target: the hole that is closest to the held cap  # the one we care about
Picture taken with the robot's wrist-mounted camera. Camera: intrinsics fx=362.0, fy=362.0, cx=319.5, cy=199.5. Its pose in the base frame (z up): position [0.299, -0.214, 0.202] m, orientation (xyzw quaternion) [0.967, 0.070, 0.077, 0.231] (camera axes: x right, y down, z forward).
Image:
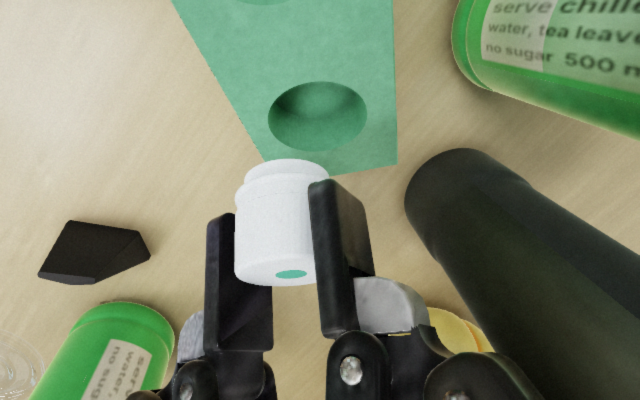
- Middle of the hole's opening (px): (317, 120)
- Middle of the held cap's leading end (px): (287, 181)
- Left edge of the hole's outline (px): (268, 123)
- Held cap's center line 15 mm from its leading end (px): (289, 227)
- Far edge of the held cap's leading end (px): (290, 199)
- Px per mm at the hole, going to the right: 2.9
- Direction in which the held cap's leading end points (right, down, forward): [-0.08, -0.90, 0.44]
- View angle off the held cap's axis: 61 deg
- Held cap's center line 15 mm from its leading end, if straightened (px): (288, 225)

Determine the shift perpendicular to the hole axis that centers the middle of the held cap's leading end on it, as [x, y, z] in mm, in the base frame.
[10.9, 1.9, 0.3]

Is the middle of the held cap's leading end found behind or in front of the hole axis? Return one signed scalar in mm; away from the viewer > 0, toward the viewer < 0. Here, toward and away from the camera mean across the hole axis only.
-0.6

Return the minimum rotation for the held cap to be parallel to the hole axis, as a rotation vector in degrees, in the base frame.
[-4, -1, 0]

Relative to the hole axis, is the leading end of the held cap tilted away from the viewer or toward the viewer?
Toward

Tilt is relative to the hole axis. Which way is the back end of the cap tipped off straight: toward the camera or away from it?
The back end is tipped away from the camera.

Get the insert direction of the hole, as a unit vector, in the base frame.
[-0.07, 0.53, -0.85]
